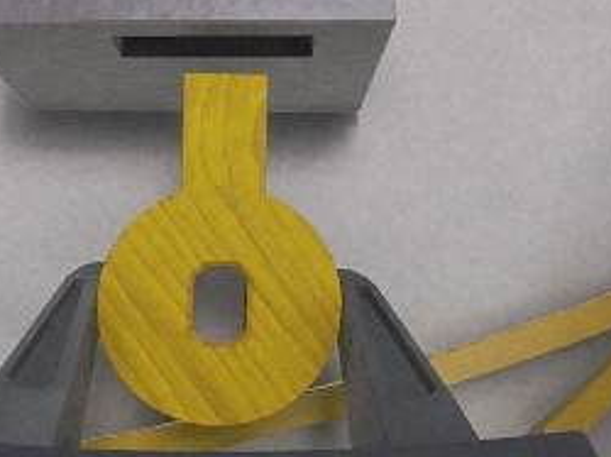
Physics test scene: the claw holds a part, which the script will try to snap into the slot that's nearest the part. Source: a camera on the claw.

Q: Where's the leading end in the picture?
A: [225, 79]
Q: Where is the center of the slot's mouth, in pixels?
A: [214, 46]
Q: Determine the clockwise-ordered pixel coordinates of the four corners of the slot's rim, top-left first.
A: [110, 35], [315, 35], [311, 57], [121, 57]
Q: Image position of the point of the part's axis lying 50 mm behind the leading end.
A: [219, 304]
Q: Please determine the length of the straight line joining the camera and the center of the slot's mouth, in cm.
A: 20.2 cm
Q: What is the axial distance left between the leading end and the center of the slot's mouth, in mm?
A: 7 mm
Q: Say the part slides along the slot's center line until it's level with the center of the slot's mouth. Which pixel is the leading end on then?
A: [225, 48]
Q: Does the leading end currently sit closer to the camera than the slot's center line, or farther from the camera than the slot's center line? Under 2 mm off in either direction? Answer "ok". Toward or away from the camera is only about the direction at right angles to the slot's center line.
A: ok
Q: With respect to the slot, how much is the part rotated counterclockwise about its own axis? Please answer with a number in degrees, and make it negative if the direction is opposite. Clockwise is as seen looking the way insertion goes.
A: -3
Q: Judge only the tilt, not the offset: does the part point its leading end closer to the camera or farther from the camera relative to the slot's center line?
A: closer
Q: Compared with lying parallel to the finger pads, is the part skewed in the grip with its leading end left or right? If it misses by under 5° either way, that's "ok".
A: ok
